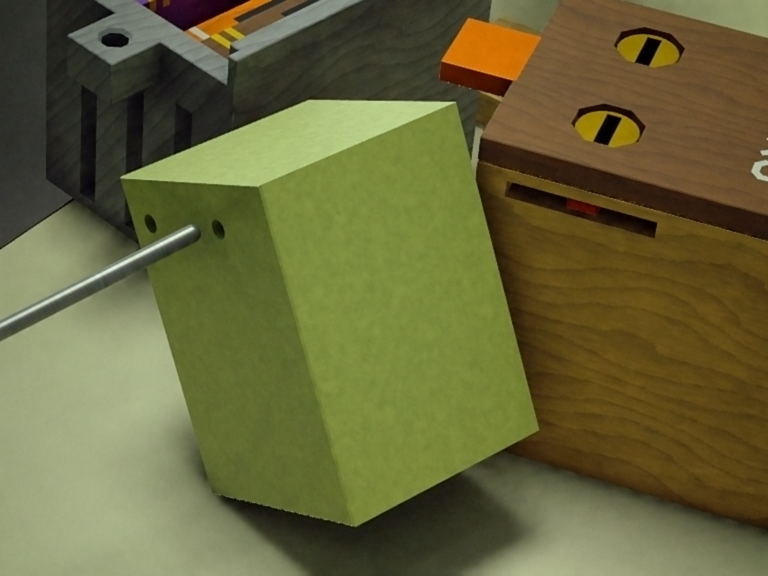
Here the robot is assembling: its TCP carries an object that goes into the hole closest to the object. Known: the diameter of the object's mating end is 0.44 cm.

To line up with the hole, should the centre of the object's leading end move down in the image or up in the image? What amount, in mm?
2 mm down

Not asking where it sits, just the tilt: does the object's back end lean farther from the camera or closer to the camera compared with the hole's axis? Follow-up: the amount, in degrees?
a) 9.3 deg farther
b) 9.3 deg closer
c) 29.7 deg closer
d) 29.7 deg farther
a

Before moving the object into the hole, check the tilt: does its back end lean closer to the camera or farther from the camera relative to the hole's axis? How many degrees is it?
9.3 deg farther

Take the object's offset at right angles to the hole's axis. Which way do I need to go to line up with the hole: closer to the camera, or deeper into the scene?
Closer to the camera.

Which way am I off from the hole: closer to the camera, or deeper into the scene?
Deeper into the scene.

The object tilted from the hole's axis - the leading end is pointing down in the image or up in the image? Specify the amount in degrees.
3.4 deg up
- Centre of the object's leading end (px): (199, 230)
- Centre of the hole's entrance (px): (218, 229)
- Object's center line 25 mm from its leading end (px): (109, 275)
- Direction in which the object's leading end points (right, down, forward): [0.81, -0.43, 0.40]
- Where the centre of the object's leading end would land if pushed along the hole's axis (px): (208, 226)
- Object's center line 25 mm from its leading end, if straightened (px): (112, 267)
